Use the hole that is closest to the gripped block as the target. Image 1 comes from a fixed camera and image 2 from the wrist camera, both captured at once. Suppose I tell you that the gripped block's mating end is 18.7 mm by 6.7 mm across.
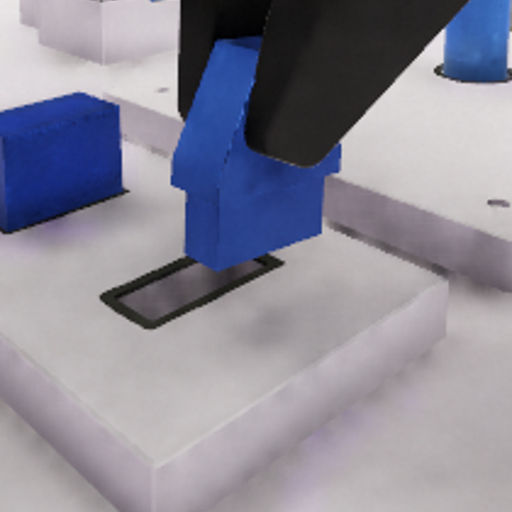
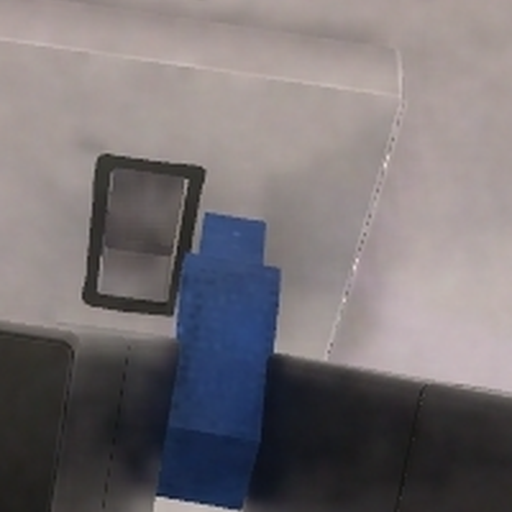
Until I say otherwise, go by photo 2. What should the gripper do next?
Swing the gripped block's back end 5° away from the camera, pivoting on its leading end. Shift the gripped block 9.4 mm left and 2.2 mm away from the camera. Then guide it straight in.

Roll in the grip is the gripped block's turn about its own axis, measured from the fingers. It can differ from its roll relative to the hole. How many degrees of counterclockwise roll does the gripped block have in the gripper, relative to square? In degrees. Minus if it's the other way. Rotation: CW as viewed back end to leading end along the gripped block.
0

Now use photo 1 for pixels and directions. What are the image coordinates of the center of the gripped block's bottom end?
(254, 243)

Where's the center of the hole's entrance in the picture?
(194, 279)

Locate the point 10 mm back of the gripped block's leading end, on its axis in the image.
(258, 168)

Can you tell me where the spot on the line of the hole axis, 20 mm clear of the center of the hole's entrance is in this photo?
(191, 139)

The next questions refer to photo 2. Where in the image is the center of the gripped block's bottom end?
(221, 283)

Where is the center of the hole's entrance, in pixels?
(140, 240)

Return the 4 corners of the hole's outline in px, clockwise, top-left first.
(111, 166), (189, 177), (167, 308), (95, 297)

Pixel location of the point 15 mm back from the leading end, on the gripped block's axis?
(213, 382)

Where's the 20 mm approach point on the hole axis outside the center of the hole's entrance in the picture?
(121, 375)

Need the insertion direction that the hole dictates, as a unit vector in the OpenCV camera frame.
[0.08, -0.64, 0.76]

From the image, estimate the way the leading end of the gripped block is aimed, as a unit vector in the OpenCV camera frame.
[0.08, -0.58, 0.81]

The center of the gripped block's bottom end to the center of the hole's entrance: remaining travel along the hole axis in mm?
7.6 mm

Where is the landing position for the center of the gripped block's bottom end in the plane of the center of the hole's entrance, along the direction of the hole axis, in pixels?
(224, 235)

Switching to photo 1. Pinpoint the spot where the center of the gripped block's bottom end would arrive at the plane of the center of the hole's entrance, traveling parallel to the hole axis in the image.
(255, 297)
